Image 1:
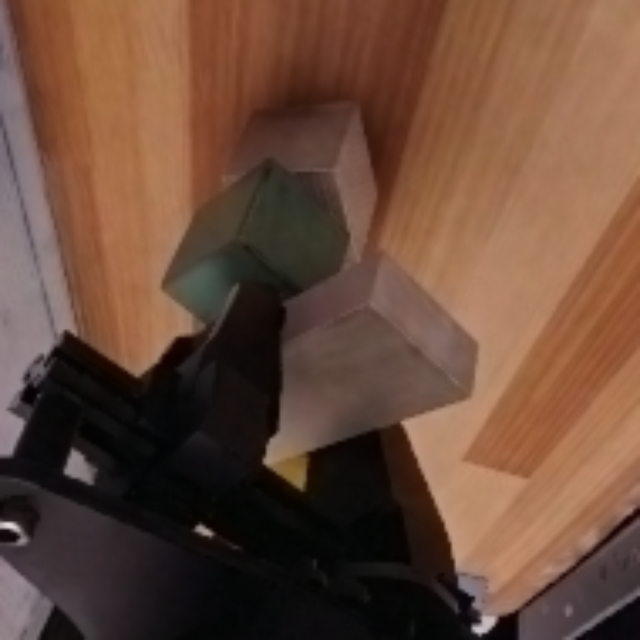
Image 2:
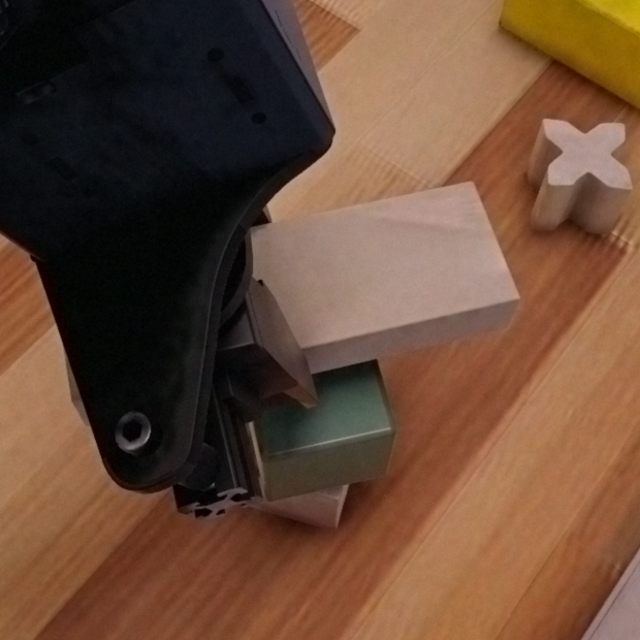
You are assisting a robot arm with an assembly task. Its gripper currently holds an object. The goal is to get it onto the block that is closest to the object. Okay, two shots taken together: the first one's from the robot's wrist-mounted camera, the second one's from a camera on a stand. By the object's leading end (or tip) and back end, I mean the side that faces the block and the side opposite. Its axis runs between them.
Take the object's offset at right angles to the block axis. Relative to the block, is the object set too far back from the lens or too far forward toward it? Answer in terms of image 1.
Too far back from the lens, 3.6 mm.
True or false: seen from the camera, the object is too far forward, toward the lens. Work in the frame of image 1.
False
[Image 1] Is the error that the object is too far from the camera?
Yes
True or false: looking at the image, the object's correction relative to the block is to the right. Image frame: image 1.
False
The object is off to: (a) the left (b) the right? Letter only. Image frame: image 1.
b
